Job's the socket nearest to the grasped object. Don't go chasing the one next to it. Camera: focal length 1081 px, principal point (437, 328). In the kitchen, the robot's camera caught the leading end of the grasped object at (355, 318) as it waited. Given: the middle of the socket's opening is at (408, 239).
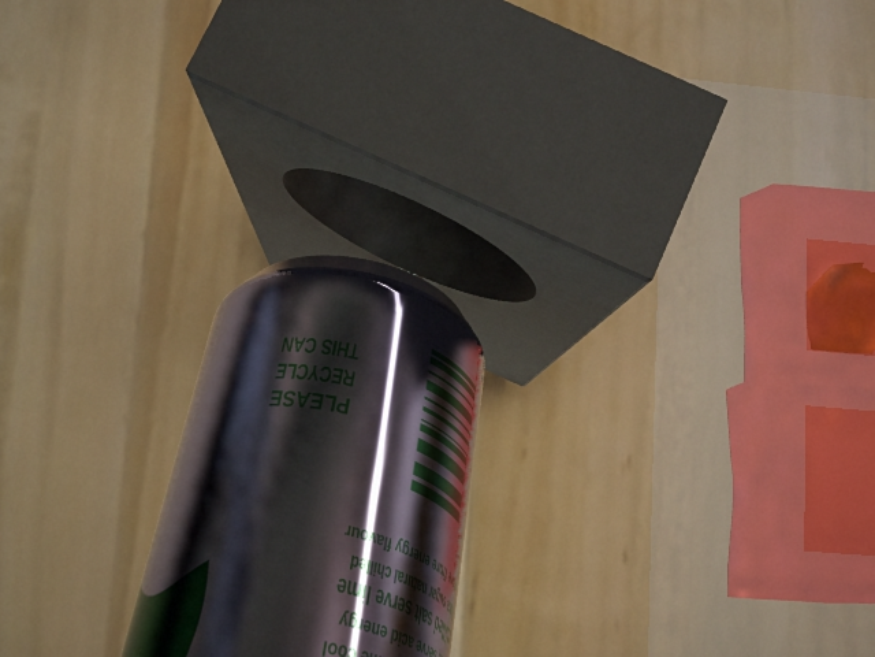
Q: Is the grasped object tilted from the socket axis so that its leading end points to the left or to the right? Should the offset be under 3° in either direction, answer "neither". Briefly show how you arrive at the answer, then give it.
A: Leading end at (355, 318)
50 mm back along its center line: (306, 565)
If it were straight, that would be at (243, 558)
The difference has a component of 58.7 px to the right
At about 5.58 px/mm, that's 58.7 / 5.58 = 10.5 mm
Its back end leans asin(10.5 / 50) = 12° that way, so its leading end points to the left
Answer: left

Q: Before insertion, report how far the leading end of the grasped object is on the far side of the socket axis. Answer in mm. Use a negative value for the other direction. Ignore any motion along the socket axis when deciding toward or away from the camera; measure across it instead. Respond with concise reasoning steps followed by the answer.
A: Leading end at (355, 318), socket at (408, 239)
Gap along the axis ≈ 18.7 mm
Pushed straight in, it lands at (395, 234)
Its miss has a component of 0.9 px further from the camera
Scale that way ≈ 1.2 px/mm
Offset = 0.9 / 1.2 = 0.8 mm
Answer: 0.8

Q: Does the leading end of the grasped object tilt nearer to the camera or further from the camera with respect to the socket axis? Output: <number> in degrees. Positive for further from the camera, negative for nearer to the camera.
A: 22

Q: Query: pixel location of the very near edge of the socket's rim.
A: (425, 205)

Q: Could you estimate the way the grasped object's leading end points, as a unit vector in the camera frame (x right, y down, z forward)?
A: [0.13, -0.85, 0.51]

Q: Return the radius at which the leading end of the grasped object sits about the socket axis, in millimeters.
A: 2.9
